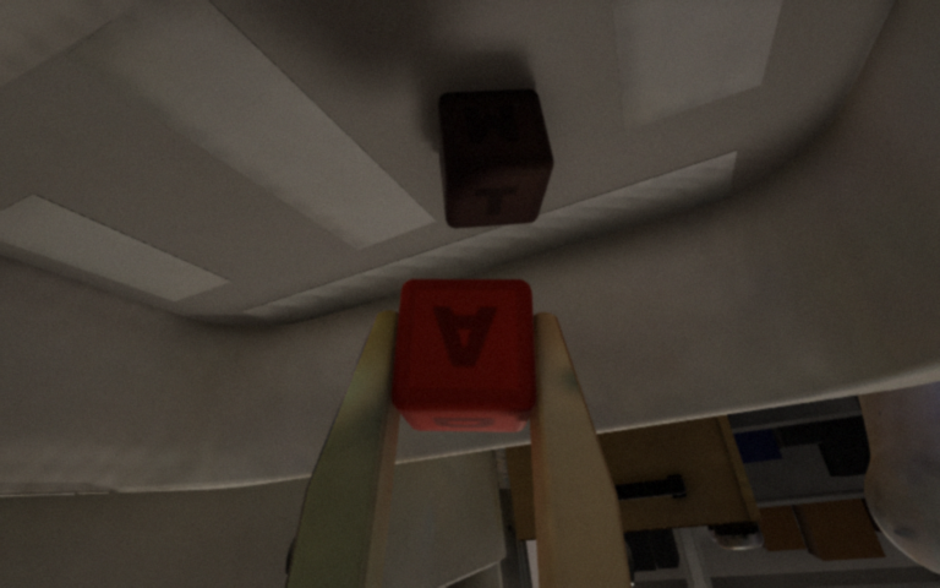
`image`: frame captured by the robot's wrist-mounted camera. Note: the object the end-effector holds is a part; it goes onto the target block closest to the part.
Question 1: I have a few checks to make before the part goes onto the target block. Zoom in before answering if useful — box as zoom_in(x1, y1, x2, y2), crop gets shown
zoom_in(310, 80, 780, 550)
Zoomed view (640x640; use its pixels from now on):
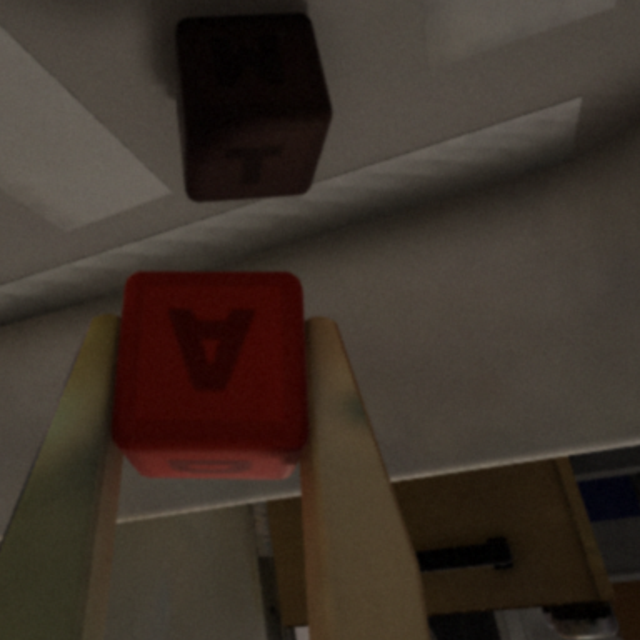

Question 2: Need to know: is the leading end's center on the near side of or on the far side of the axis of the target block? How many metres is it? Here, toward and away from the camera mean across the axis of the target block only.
0.0053 m to the near side

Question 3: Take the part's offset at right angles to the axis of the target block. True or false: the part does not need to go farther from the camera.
False

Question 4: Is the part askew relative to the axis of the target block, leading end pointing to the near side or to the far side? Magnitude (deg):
2 degrees to the far side

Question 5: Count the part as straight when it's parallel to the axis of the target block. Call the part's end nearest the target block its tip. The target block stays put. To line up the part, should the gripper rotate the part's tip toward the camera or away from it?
Rotate the tip 2° toward the camera.

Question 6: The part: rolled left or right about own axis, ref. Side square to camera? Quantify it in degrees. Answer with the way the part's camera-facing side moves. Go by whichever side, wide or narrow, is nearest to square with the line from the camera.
2 degrees left

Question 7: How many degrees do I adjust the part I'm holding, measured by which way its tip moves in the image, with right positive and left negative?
-7°

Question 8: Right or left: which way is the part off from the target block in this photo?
It's off to the left.

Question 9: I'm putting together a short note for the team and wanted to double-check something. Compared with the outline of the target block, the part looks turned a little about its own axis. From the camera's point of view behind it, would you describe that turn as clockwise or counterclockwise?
Counterclockwise

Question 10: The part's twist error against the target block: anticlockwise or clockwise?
The twist error is anticlockwise.

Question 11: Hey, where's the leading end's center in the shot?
[215, 302]

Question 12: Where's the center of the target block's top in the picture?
[255, 165]

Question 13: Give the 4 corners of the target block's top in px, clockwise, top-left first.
[190, 126], [333, 117], [308, 197], [190, 206]

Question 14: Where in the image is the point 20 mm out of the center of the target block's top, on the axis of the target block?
[267, 236]

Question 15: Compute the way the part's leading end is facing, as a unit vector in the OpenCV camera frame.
[0.02, -0.90, 0.44]

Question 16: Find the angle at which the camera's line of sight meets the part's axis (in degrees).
65

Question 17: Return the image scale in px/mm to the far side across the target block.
2.4

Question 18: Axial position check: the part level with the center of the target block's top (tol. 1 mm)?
No

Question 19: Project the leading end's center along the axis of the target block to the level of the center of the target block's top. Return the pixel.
[198, 161]

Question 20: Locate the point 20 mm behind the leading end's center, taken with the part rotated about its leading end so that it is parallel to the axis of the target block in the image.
[226, 393]
